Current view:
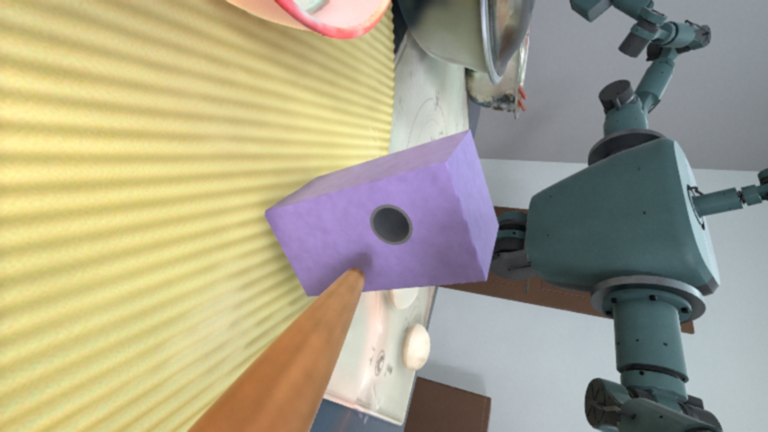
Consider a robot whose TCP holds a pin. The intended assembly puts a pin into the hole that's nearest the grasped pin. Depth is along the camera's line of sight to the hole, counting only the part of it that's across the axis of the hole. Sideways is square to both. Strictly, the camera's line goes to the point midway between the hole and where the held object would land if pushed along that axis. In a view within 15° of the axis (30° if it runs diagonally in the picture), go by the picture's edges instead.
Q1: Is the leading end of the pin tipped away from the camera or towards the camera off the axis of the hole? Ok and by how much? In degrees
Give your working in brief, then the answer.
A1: If it were straight, the pin would be seen about 46° from end-on
It's seen about 39° from end-on
Its rear end leans 46 - 39 = 7° towards the camera, so its leading end points away from the camera
Answer: Away, 7°
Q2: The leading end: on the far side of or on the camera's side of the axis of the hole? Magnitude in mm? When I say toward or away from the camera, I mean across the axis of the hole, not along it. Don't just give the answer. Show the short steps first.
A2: Leading end at x=356, y=276, hole at x=390, y=225
Gap along the axis ≈ 30.1 mm
Pushed straight in, it lands at x=385, y=237
Its miss has a component of 12.4 px away from the camera
Scale that way ≈ 1.82 px/mm
Offset = 12.4 / 1.82 = 6.8 mm
Answer: Far side, 6.8 mm
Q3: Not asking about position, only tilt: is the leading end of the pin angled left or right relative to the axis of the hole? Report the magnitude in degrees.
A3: Left, 3°
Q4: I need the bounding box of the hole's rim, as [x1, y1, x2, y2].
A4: [373, 207, 409, 242]
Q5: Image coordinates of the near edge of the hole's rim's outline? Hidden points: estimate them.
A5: x=400, y=212
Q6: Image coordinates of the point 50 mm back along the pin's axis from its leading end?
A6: x=285, y=385
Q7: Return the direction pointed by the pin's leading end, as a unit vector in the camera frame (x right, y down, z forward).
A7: [0.28, -0.38, 0.88]
